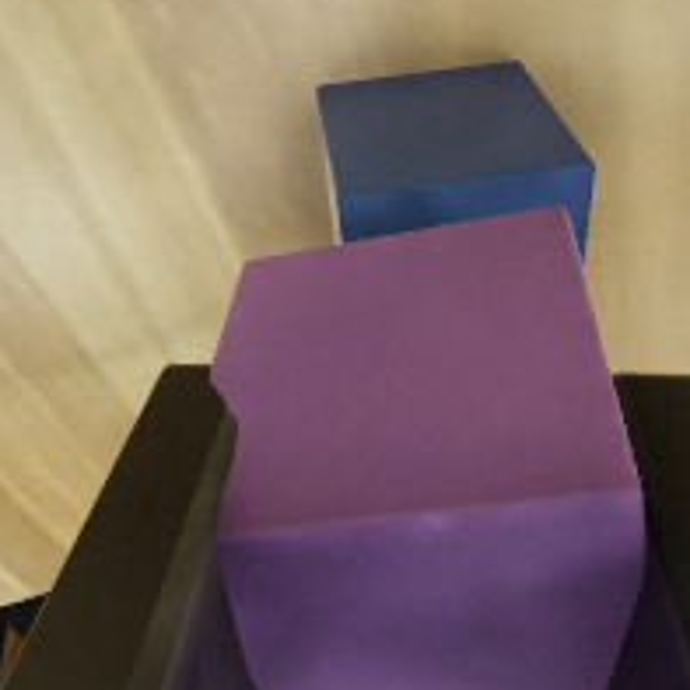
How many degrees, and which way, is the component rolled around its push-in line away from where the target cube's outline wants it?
10° counterclockwise.
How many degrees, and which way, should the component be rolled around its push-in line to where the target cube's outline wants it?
10° clockwise.
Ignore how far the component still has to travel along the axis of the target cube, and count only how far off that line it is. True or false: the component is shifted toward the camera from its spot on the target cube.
True
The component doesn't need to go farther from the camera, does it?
Yes, it does.
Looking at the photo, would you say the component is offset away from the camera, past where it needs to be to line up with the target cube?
No
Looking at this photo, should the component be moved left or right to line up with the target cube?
It should be moved right.
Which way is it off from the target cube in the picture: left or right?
Left
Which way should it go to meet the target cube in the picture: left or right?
Right
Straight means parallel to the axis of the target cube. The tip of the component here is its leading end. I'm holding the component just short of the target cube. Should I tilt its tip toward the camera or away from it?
Toward the camera.
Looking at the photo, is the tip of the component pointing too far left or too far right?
It's pointing too far right.
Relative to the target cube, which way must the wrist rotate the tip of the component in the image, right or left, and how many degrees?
Left, 11 degrees
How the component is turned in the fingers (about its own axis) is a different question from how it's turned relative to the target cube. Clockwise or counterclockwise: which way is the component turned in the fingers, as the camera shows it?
counterclockwise
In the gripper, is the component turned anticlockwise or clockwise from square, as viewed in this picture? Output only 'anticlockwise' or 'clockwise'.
anticlockwise
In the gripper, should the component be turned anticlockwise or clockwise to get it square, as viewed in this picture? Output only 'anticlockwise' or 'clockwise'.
clockwise
